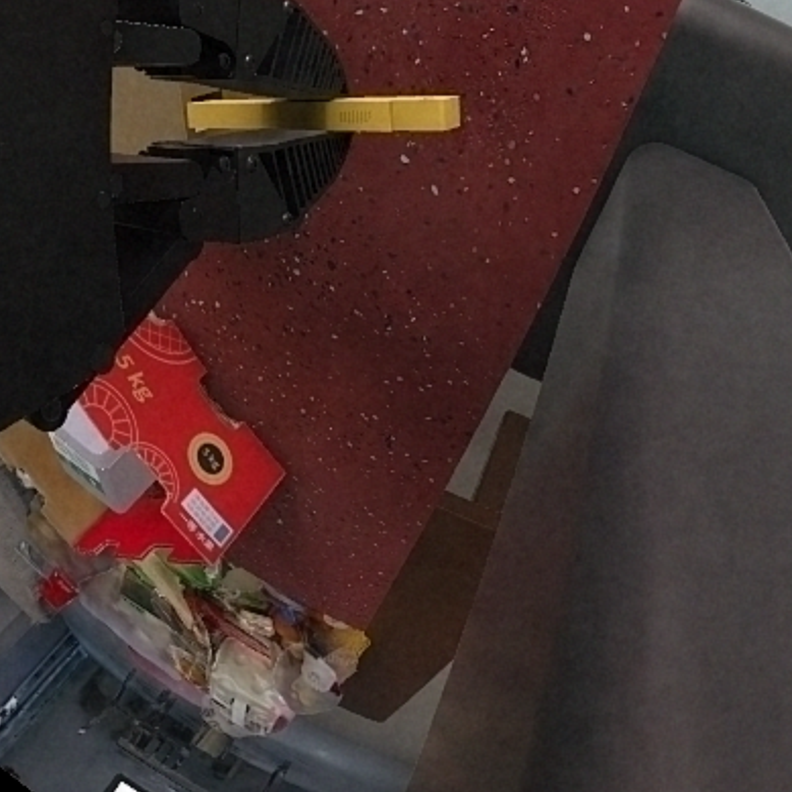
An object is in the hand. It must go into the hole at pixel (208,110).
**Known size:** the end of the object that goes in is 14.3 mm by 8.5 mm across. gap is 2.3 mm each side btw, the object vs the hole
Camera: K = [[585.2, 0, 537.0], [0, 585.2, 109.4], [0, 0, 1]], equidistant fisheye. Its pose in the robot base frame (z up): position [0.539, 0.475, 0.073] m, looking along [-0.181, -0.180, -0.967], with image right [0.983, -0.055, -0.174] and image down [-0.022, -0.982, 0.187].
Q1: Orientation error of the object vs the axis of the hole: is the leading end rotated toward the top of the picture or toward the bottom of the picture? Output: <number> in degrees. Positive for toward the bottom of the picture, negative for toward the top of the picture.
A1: -1
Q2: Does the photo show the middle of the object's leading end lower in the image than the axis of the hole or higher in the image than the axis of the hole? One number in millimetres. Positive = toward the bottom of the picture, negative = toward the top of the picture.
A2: 1.1
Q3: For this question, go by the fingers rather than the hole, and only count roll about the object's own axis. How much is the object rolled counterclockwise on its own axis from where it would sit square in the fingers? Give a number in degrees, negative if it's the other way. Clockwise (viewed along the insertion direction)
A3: 7
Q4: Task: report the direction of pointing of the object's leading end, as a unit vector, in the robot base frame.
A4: [-1.00, 0.00, -0.10]
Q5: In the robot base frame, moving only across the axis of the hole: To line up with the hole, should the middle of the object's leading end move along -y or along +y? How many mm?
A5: -y, 1.2 mm
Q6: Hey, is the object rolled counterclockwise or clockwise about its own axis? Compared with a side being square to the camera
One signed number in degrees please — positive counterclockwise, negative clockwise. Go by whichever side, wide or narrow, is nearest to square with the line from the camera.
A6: 6
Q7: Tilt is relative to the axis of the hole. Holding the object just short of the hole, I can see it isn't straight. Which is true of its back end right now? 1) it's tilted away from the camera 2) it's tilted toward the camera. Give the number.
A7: 2
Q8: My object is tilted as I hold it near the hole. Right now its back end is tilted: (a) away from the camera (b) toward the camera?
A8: b
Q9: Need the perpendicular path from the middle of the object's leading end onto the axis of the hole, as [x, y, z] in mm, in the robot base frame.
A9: [0.0, -1.2, -12.8]
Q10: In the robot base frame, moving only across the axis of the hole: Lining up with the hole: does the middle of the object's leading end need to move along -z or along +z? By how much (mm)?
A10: -z, 12.8 mm
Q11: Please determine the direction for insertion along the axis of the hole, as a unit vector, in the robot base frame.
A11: [-1.00, 0.00, 0.00]
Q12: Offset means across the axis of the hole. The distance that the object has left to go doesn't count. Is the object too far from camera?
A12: No
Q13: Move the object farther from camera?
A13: Yes
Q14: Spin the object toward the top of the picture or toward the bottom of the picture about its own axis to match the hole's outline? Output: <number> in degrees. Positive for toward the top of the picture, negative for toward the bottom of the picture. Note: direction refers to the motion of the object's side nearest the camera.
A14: -5
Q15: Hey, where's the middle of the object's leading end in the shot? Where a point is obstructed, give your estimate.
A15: [200, 113]
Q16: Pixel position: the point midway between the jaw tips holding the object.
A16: [315, 113]
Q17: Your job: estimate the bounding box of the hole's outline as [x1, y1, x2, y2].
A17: [190, 89, 226, 132]
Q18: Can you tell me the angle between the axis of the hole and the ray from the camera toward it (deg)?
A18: 47°
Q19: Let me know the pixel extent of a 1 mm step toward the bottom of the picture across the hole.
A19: 2.6
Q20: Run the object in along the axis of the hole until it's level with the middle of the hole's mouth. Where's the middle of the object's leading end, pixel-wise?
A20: [187, 113]
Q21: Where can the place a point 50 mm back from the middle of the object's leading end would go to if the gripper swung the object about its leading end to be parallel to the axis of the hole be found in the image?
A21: [311, 110]
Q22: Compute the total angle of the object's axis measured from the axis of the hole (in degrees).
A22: 6°
